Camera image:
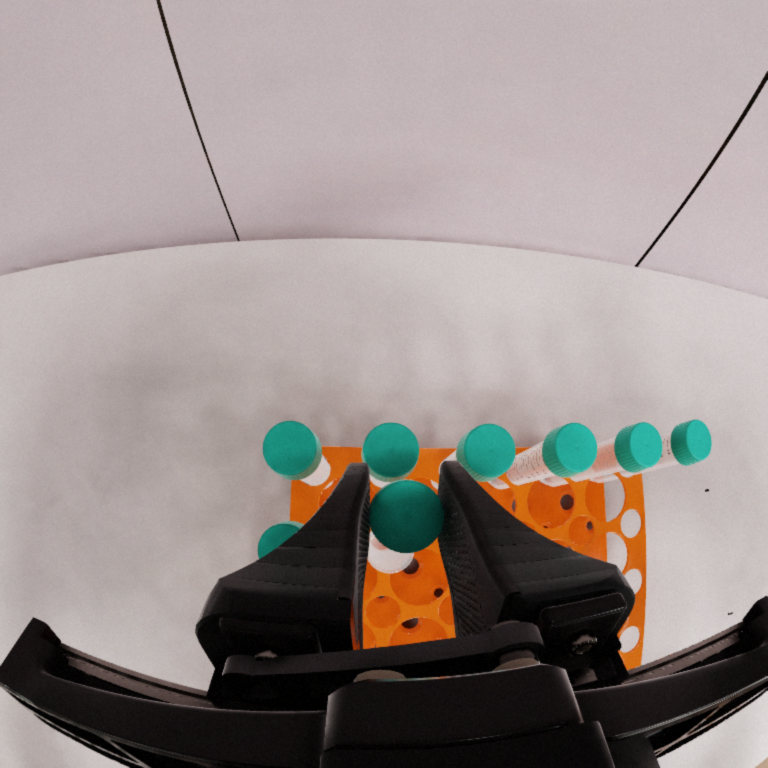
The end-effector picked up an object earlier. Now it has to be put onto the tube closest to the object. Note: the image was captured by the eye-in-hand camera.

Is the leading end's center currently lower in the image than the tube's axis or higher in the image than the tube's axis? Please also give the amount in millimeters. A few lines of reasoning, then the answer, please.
Leading end at [405, 515], tube at [390, 550]
Gap along the axis ≈ 20.2 mm
Pushed straight on, it lands at [399, 516]
Its miss has a component of 34.0 px up in the image
Scale that way ≈ 2.87 px/mm
Offset = 34.0 / 2.87 = 11.8 mm
So: higher, 11.8 mm
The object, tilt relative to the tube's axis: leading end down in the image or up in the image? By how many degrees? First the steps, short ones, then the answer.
Leading end at [405, 515]
10 mm back along its center line: [407, 516]
If it were straight, that would be at [408, 515]
The difference has a component of 1.4 px down in the image
At about 3.69 px/mm, that's 1.4 / 3.69 = 0.4 mm
Its tail end leans asin(0.4 / 10) = 2° that way, so its leading end points up in the image
So: up, 2°
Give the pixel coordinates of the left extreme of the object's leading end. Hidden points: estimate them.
[368, 515]
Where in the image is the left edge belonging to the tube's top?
[365, 550]
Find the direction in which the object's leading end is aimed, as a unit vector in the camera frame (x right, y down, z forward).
[0.00, 0.30, 0.95]
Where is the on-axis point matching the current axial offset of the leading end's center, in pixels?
[393, 555]
